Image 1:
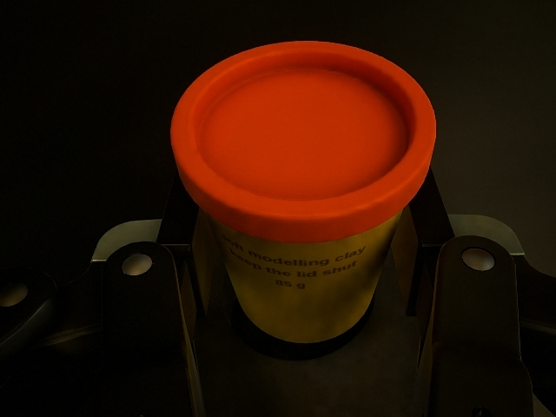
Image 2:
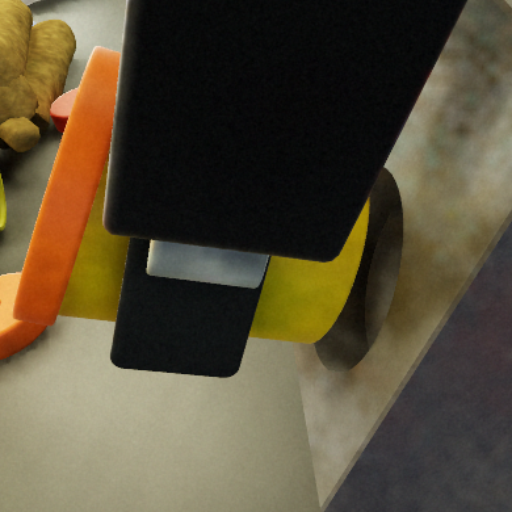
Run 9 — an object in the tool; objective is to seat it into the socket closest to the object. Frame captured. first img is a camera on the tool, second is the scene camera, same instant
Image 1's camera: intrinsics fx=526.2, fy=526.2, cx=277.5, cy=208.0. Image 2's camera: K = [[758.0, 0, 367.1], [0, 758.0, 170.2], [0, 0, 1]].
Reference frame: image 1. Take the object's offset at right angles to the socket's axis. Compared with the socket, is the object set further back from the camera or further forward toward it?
Further forward
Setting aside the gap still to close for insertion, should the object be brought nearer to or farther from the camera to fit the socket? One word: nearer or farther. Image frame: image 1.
farther
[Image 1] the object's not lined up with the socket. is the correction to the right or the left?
to the left
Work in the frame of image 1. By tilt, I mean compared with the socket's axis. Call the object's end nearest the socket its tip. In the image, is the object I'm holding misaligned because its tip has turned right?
No
